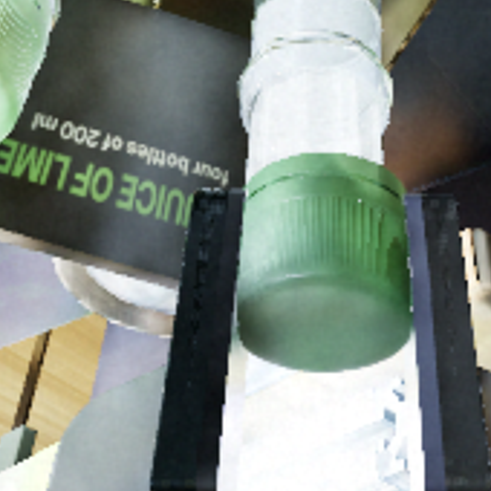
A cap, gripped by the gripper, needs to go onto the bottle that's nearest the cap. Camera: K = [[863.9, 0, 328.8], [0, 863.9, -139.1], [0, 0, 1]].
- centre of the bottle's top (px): (313, 189)
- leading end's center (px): (324, 204)
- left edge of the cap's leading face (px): (240, 203)
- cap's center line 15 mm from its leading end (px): (323, 303)
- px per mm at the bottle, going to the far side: 4.1
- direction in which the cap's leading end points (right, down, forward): [0.00, -0.56, 0.83]
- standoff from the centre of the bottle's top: 0.0012 m
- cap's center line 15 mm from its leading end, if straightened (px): (323, 303)
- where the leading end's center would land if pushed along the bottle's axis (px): (324, 196)

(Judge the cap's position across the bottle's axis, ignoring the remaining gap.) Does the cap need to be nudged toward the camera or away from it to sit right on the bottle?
Toward it

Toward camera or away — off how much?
1.8 mm away from the camera.
